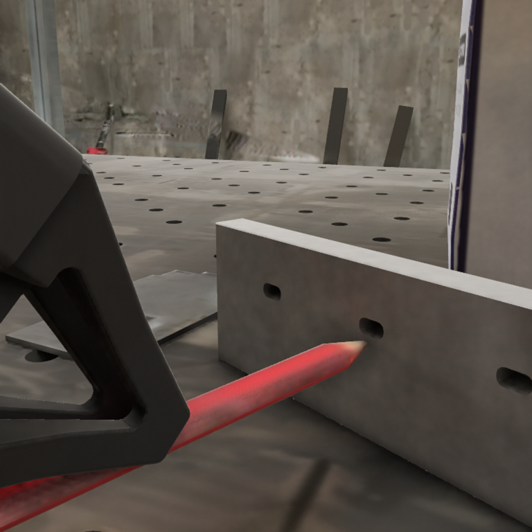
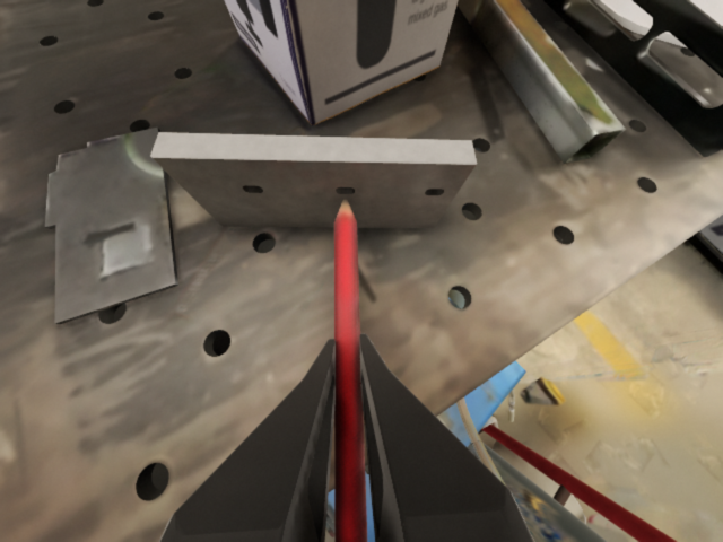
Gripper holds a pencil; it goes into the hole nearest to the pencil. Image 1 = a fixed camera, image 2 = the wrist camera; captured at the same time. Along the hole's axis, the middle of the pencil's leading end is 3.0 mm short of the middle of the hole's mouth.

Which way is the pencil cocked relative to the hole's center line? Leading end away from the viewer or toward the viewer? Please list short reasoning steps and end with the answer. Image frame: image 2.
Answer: Leading end at (345,200)
50 mm back along its center line: (346,283)
If it were straight, that would be at (344,282)
The difference has a component of 1.1 px away from the viewer
At about 0.54 px/mm, that's 1.1 / 0.54 = 2.0 mm
Its rear end leans asin(2.0 / 50) = 2° that way, so its leading end points toward the viewer
Final answer: Toward

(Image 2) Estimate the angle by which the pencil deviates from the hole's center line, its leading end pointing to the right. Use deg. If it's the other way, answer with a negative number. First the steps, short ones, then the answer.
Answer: Leading end at (345,200)
50 mm back along its center line: (346,283)
If it were straight, that would be at (344,282)
The difference has a component of 2.4 px to the right
At about 1.94 px/mm, that's 2.4 / 1.94 = 1.2 mm
Its rear end leans asin(1.2 / 50) = 1° that way, so its leading end points to the left
Final answer: -1

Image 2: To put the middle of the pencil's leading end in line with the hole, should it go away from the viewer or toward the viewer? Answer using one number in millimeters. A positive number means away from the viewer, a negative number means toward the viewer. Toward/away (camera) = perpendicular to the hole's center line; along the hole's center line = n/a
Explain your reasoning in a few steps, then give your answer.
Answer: Image 2: leading end at (345,200), hole at (345,190)
Image 1: leading end at (364,343), hole at (371,328)
Let g be the gap along the axis, d the offset away from image 2's camera, and s the offset to the right in image 2
s ≈ 0.0 mm
In image 2 it looks 5.2 mm out along the axis: 0.79 g + 0.62 d = 5.2
In image 1 it looks 3.9 mm across the axis (down is positive): 0.84 d + 0.54 s = 3.9
Solving: g = 2.9 mm, d = 4.6 mm
Final answer: -4.6
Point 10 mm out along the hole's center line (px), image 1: (350,335)
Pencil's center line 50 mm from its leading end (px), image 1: (250,393)
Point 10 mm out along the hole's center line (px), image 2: (345,205)
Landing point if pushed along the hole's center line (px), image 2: (345,195)
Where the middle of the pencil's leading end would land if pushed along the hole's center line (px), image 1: (370,341)
